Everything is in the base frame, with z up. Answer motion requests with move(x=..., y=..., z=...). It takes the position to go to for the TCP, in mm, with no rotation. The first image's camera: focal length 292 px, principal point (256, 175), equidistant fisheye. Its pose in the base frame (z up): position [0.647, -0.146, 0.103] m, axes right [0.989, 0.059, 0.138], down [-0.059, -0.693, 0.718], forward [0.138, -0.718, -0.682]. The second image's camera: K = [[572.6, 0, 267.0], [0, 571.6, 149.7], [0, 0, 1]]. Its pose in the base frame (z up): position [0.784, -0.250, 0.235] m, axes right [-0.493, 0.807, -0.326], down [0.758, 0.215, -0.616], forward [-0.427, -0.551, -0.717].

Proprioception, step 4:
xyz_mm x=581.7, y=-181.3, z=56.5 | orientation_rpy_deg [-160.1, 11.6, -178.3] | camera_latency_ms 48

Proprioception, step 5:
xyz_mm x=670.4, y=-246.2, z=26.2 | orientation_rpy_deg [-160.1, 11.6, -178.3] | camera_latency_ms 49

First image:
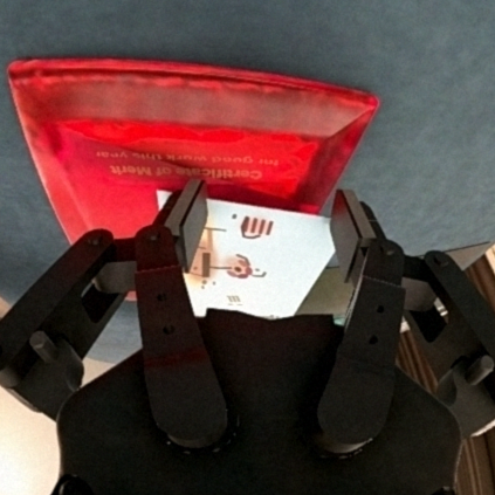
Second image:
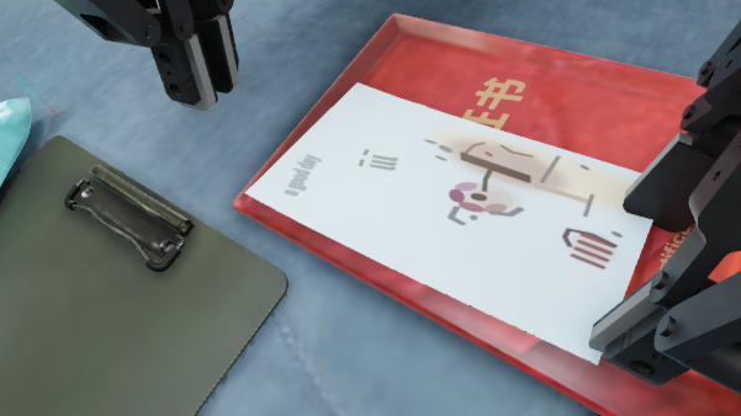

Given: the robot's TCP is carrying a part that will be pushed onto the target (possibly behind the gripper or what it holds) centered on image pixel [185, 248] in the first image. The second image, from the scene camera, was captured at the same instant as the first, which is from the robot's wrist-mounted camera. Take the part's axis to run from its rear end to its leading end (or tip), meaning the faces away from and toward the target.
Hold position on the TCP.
move(x=670.4, y=-246.2, z=26.2)
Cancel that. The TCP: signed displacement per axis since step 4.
x=88.7, y=-64.9, z=-30.3
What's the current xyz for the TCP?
x=670.4, y=-246.2, z=26.2
